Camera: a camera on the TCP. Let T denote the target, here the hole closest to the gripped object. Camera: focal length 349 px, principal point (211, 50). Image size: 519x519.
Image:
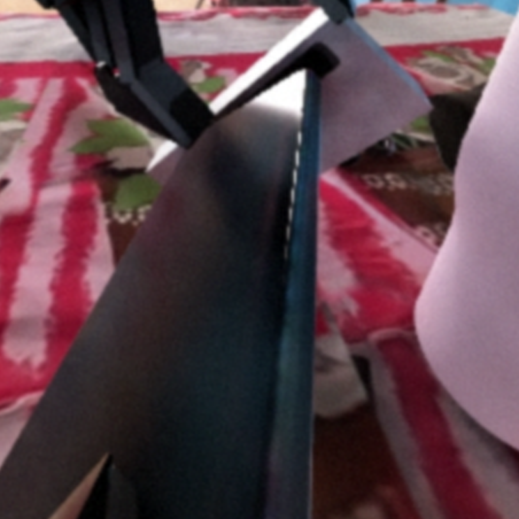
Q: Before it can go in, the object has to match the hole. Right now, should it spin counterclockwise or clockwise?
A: counterclockwise
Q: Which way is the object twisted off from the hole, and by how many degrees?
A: Clockwise, 6.6°
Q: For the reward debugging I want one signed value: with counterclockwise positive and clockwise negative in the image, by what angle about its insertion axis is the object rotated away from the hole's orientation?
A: -6.6°
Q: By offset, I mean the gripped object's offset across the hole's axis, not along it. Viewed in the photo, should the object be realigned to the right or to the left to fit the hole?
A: Right
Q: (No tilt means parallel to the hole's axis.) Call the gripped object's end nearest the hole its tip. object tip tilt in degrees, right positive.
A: 3.0
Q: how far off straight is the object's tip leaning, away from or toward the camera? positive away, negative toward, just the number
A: +1.9°
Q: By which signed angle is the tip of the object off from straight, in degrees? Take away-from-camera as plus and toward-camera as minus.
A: +1.9°
